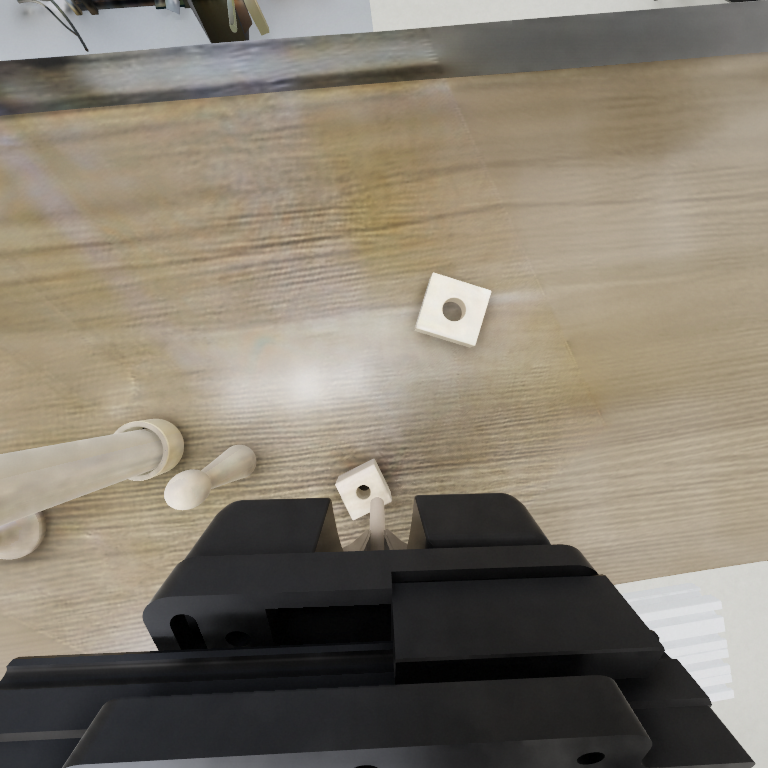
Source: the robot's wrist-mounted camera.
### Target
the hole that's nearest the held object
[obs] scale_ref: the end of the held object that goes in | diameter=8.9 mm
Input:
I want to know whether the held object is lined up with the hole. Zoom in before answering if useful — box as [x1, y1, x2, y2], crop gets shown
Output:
[330, 470, 430, 570]
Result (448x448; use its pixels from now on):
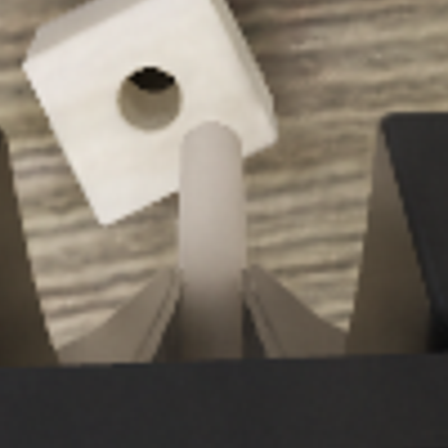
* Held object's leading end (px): (211, 143)
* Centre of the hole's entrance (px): (150, 100)
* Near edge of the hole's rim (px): (151, 68)
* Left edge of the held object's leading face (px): (180, 143)
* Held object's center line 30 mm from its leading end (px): (210, 343)
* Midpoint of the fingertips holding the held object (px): (209, 297)
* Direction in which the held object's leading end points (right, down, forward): [-0.02, -0.36, 0.93]
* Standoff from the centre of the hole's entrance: 11.1 mm
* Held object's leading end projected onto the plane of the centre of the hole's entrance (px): (210, 111)
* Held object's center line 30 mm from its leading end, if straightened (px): (213, 260)
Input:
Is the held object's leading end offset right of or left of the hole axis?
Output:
Right
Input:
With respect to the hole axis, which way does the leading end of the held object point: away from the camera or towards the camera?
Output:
Towards
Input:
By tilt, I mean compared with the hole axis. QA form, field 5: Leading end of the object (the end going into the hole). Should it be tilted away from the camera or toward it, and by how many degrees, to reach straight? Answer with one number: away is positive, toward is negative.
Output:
22°
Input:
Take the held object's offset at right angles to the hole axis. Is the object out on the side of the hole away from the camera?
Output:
Yes
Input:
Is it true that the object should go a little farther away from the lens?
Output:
No
